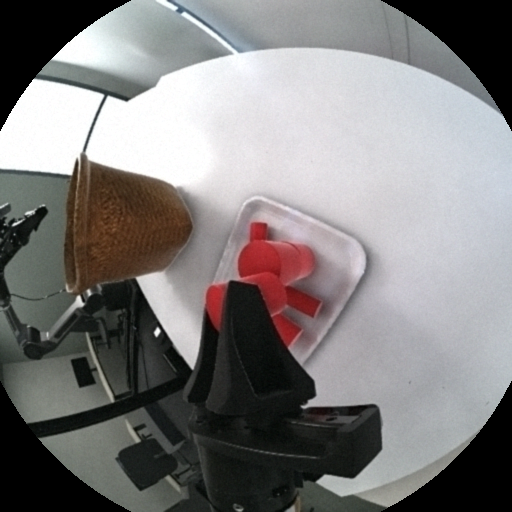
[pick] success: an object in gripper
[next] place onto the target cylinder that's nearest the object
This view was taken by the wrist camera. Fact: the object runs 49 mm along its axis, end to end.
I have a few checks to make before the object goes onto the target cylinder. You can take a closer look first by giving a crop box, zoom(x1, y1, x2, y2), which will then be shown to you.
zoom(200, 200, 380, 380)
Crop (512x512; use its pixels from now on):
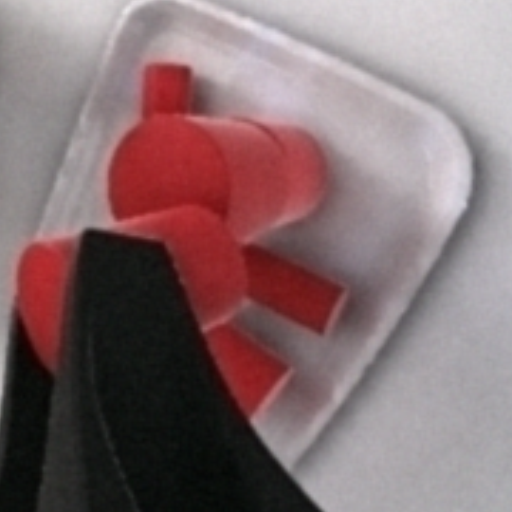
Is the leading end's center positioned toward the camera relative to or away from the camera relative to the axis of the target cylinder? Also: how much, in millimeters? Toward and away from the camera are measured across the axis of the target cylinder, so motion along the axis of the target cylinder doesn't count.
Toward, 10 mm
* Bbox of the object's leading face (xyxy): [157, 205, 247, 323]
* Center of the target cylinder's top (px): (163, 188)
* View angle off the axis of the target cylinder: 34°
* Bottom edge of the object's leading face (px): (213, 323)
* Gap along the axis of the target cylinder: 5 mm
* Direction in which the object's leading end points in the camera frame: [0.74, -0.12, 0.67]
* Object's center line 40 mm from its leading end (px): (83, 305)
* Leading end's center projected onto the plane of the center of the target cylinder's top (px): (208, 262)
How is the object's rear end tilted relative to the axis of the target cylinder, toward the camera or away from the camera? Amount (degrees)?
Away, 15°
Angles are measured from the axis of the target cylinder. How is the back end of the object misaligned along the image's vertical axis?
Tilted down
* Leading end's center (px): (199, 265)
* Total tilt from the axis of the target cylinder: 15°
